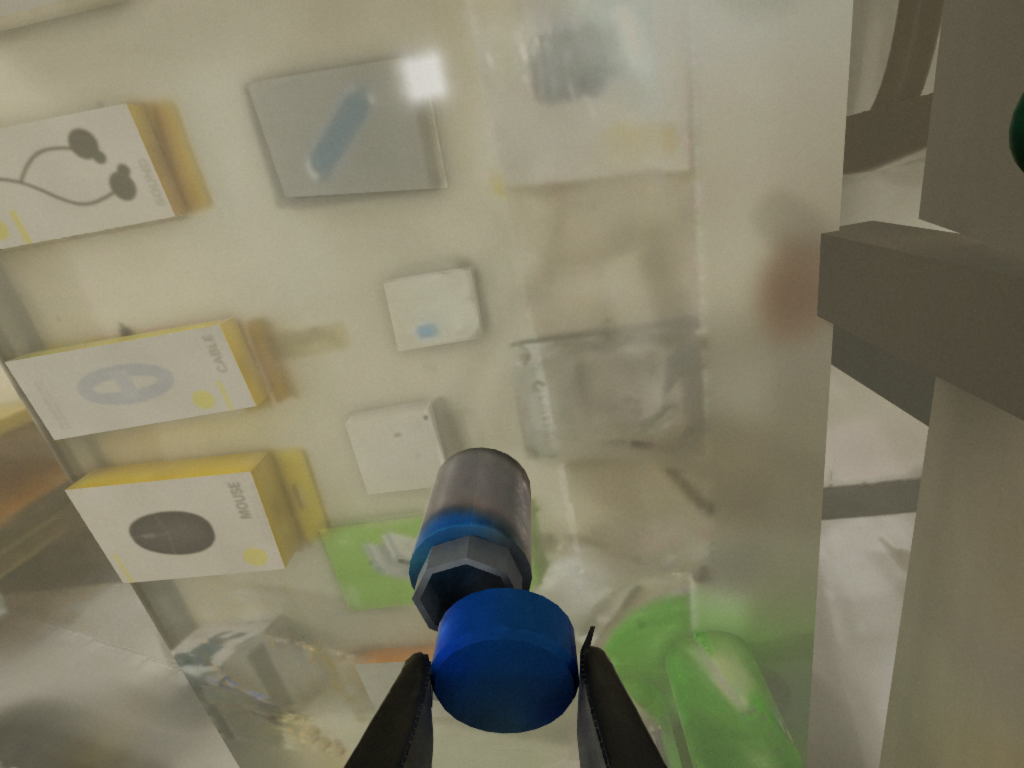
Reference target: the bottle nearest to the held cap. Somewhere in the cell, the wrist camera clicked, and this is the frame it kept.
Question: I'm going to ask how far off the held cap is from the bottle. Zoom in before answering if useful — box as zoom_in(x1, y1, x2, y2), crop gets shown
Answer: zoom_in(330, 408, 690, 768)
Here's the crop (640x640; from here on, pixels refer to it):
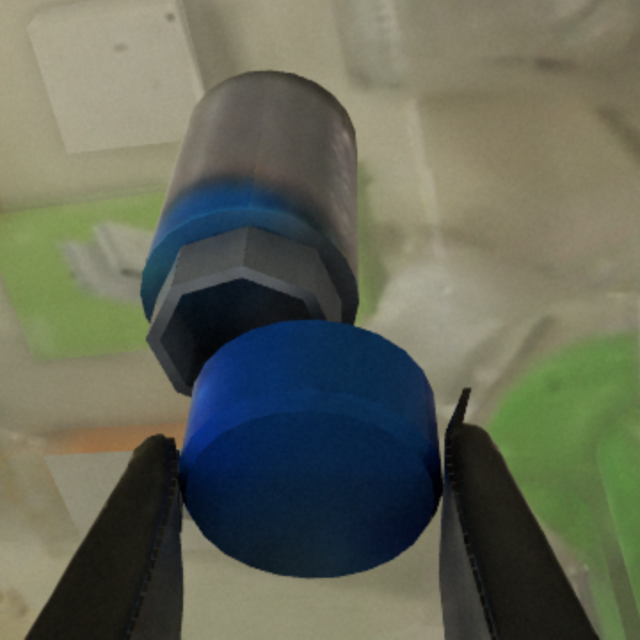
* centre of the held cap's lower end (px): [313, 411]
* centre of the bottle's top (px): [242, 344]
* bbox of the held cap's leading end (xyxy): [190, 319, 435, 493]
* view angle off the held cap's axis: 50 degrees
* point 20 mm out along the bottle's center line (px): [217, 523]
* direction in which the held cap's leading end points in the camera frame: [0.02, -0.41, 0.91]
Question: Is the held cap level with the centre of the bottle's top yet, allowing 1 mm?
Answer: no
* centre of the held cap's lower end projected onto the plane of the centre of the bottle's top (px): [314, 387]
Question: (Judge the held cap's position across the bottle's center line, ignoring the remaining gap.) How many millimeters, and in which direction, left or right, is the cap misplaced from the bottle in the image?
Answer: 8.1 mm, right
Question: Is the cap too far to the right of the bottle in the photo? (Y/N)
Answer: Y
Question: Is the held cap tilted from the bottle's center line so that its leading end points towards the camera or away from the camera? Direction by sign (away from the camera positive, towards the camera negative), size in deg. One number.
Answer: -1
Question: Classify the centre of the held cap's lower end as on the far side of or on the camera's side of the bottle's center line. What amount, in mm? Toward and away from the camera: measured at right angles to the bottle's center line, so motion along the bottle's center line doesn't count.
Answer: far side, 5.3 mm
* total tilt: 1 degree
